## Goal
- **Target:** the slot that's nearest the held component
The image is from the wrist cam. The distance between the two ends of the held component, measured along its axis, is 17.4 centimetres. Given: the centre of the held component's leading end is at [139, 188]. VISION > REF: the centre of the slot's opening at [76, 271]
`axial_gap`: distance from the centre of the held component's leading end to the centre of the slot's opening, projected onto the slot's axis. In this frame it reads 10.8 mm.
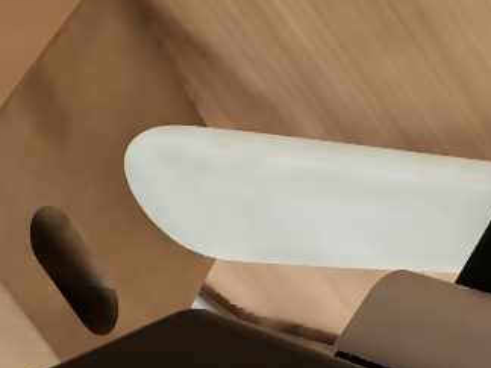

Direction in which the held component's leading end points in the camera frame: [-0.79, 0.08, 0.60]

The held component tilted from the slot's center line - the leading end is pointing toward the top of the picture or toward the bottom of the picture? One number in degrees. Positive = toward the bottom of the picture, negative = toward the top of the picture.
-1.4

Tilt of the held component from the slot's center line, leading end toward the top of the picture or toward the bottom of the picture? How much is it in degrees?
Up, 1.4 degrees
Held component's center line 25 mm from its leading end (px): [283, 201]
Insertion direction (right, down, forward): [-0.81, 0.09, 0.58]
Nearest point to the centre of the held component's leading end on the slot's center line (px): [132, 278]
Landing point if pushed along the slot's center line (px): [82, 185]

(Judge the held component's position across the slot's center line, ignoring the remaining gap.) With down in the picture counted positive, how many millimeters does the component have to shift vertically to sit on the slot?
12.2 mm
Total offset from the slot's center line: 12.2 mm
